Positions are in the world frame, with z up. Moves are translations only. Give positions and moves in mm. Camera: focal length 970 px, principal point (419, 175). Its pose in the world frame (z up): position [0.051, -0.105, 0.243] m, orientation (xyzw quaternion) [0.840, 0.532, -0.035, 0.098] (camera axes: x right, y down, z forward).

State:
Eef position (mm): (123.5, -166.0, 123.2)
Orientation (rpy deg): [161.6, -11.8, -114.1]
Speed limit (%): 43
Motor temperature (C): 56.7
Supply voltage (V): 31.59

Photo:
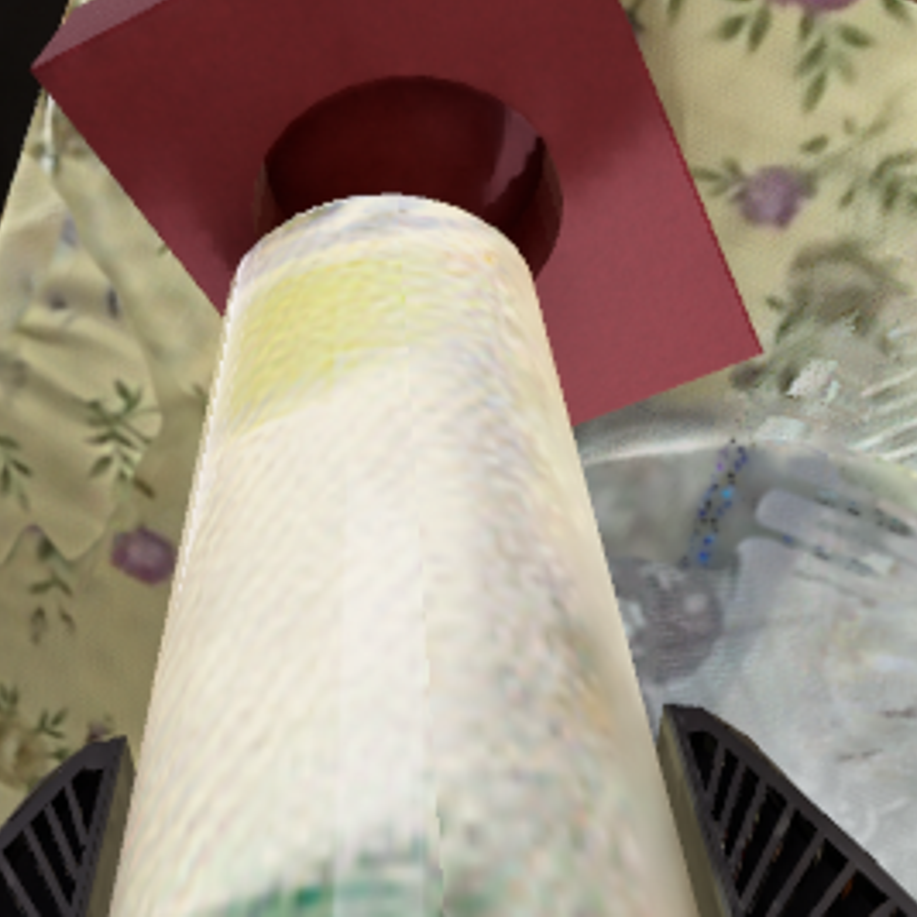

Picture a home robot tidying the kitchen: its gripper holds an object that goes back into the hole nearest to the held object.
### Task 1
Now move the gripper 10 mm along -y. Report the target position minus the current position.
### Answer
(0.0, -10.0, 0.0)
